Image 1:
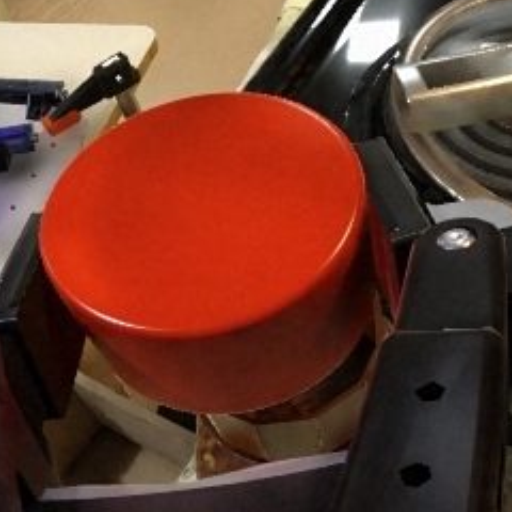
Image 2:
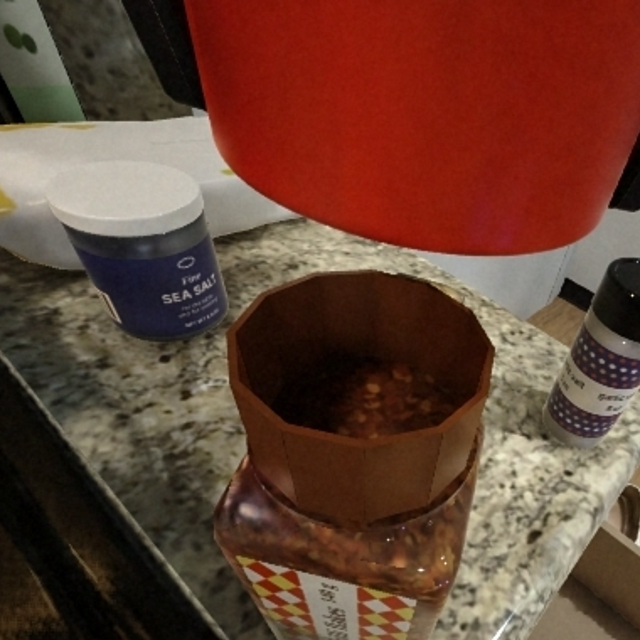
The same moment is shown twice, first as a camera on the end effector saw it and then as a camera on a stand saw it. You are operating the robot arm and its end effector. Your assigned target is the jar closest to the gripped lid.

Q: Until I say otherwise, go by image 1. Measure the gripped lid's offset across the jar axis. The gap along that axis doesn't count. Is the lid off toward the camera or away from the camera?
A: toward the camera
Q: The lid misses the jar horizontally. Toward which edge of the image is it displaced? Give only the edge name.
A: left
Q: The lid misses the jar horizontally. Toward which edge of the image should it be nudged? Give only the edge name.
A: right
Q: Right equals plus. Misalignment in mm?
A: -7.3 mm
